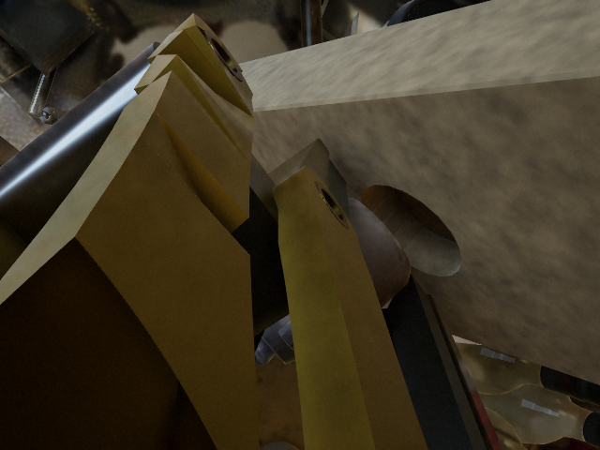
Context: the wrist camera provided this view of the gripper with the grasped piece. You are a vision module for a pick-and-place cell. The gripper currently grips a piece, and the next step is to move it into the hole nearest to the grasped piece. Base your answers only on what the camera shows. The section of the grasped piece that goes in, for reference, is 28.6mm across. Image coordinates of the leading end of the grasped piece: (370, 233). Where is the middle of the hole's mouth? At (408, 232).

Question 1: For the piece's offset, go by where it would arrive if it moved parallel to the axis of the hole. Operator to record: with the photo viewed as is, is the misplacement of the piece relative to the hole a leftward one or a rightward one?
Leftward
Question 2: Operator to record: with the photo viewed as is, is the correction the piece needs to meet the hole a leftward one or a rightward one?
Rightward
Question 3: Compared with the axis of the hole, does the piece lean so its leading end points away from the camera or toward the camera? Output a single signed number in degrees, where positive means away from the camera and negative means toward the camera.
-10
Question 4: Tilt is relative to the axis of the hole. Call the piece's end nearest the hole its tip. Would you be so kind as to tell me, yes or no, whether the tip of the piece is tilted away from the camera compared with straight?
No
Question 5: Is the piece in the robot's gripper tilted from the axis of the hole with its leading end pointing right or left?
Right
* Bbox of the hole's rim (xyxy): [360, 184, 461, 276]
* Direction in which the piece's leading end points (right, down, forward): [0.74, -0.65, 0.19]
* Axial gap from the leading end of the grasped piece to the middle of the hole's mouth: 7.2 mm
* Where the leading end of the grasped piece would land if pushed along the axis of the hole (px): (389, 213)
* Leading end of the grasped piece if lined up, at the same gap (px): (390, 252)
